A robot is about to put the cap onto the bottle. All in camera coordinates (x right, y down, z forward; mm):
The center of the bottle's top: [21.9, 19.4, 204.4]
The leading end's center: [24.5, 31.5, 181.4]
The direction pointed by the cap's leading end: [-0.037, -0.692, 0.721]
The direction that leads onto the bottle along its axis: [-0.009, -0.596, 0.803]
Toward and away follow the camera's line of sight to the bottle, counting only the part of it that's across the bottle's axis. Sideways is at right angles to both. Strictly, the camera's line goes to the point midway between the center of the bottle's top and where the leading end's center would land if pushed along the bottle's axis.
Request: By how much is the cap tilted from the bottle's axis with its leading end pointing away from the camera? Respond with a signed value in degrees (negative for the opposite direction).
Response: -7
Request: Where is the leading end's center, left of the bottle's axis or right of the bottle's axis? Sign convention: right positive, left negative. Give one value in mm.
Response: 3.1
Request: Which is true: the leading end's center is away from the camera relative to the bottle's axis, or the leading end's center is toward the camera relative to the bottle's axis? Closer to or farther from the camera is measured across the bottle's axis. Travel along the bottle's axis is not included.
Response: toward
